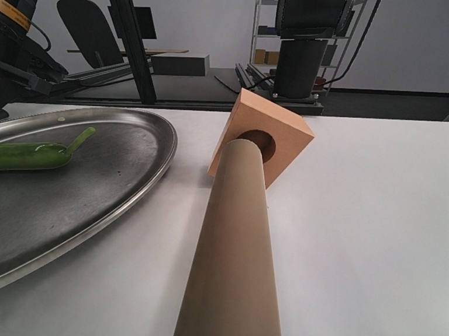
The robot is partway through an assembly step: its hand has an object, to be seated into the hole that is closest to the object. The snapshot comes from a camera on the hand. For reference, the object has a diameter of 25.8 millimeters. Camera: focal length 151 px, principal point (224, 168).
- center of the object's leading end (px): (240, 155)
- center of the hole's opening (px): (253, 149)
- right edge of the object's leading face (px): (260, 154)
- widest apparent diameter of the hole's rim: 43 px
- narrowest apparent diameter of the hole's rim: 36 px
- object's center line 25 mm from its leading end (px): (238, 181)
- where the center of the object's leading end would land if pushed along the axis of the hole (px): (241, 147)
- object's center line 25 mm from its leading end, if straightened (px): (239, 182)

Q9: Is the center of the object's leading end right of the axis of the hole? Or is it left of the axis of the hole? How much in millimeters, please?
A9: 9 mm left

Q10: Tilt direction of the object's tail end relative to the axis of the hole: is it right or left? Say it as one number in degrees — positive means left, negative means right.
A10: +1

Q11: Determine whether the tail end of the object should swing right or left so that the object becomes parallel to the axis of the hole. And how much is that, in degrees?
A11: 1 degree right

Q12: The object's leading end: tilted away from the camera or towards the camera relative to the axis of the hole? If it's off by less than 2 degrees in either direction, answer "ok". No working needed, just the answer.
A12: ok
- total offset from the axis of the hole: 9 mm
